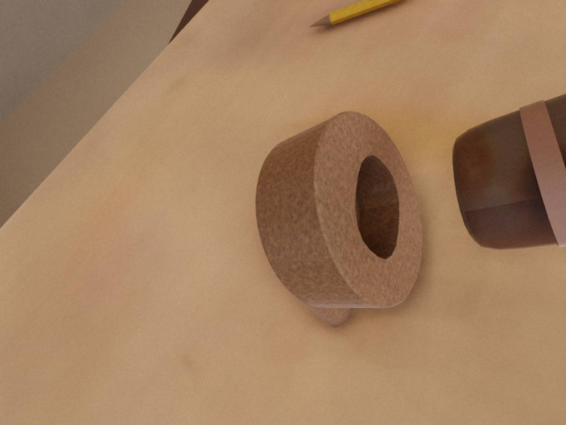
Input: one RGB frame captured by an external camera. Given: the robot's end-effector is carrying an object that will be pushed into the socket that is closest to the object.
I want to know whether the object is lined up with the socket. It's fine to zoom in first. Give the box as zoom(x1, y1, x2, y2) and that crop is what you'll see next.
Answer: zoom(270, 90, 560, 380)
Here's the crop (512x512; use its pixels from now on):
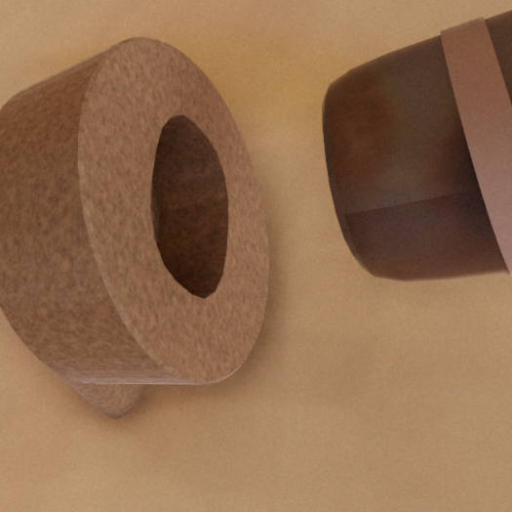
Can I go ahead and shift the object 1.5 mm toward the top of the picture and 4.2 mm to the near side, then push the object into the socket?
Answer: Not yet. That move goes the wrong way. Tilt the object's back end 3° to the near side, pivoting on its leading end. Move the object 1.5 mm toward the top of the picture and 4.2 mm to the far side. Then guide it straight in.
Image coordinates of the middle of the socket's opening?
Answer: [193, 203]
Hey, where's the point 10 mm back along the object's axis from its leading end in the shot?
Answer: [430, 159]
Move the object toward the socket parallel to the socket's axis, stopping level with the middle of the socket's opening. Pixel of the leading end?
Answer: [183, 214]
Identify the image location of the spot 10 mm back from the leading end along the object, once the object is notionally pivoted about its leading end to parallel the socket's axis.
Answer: [430, 161]
